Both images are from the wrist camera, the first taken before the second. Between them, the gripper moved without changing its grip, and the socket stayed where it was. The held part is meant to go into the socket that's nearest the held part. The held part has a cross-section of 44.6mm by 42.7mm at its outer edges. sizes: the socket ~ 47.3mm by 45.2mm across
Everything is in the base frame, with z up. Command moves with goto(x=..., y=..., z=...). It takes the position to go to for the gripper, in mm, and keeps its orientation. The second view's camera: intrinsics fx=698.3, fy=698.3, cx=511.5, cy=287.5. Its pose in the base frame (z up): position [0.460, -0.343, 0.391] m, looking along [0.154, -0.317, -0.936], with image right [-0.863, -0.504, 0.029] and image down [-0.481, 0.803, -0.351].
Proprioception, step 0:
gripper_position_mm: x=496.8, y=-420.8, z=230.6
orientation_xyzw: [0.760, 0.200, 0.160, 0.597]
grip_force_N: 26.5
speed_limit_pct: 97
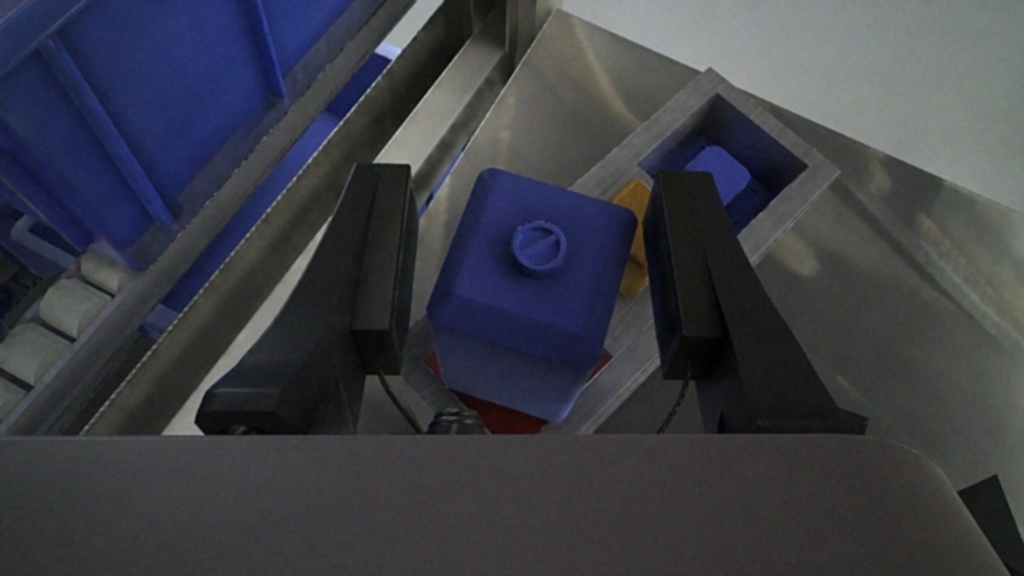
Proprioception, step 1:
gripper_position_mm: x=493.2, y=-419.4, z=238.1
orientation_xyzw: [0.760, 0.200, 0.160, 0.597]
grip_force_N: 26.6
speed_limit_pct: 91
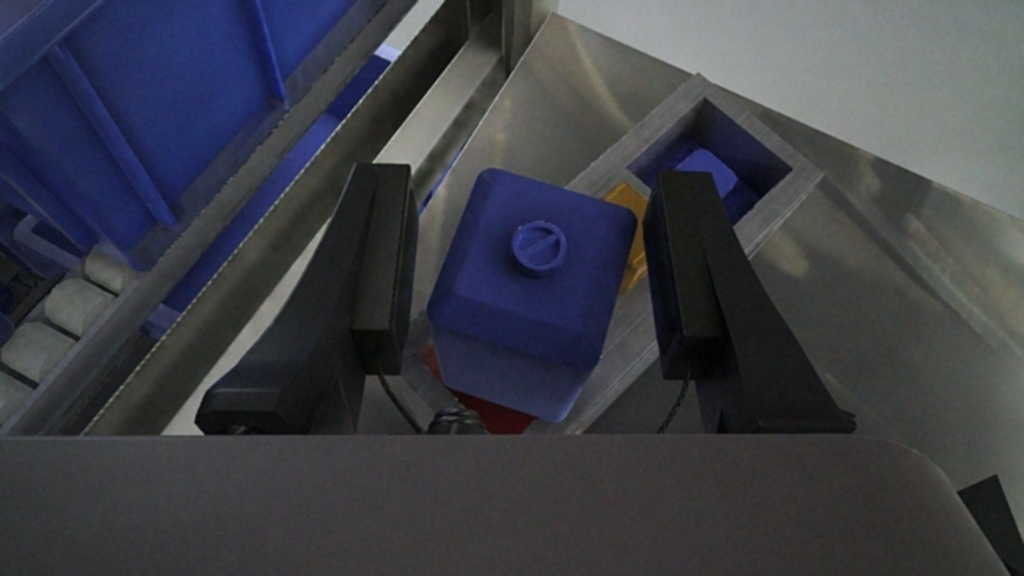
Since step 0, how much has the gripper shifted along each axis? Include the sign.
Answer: x=-3.6, y=1.4, z=7.5

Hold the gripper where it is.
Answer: goto(x=493.2, y=-419.4, z=238.1)
